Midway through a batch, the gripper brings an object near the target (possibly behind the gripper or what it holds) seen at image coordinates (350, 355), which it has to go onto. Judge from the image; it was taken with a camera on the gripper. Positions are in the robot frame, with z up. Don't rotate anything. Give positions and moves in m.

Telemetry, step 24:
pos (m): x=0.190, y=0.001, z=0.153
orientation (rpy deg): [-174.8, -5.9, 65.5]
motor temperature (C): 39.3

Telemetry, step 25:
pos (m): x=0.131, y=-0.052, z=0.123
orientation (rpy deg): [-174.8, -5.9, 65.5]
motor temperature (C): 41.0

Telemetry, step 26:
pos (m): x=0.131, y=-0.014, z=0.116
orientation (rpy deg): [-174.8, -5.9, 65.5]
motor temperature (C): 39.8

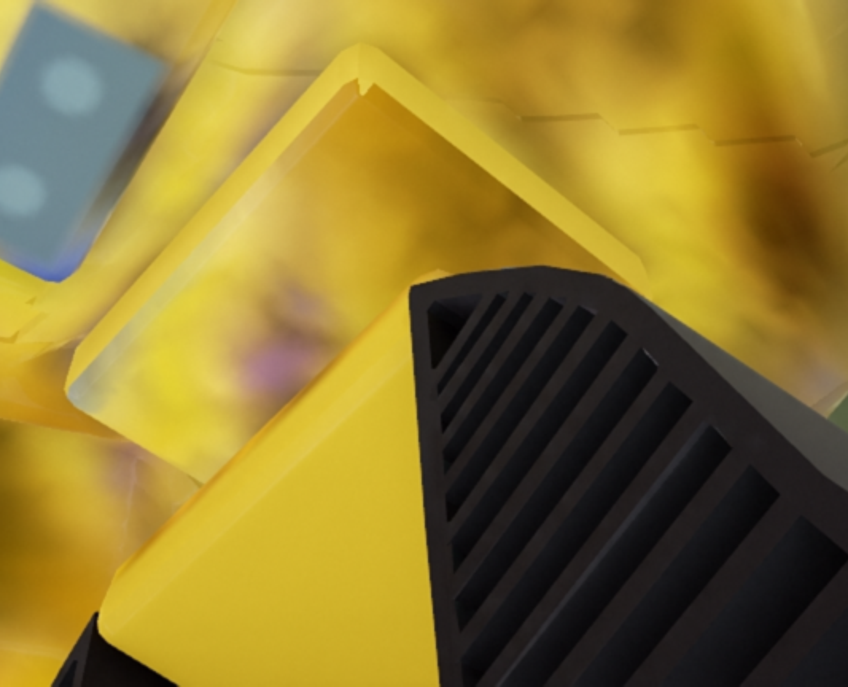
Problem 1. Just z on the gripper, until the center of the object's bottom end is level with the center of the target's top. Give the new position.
x=0.131, y=-0.014, z=0.099
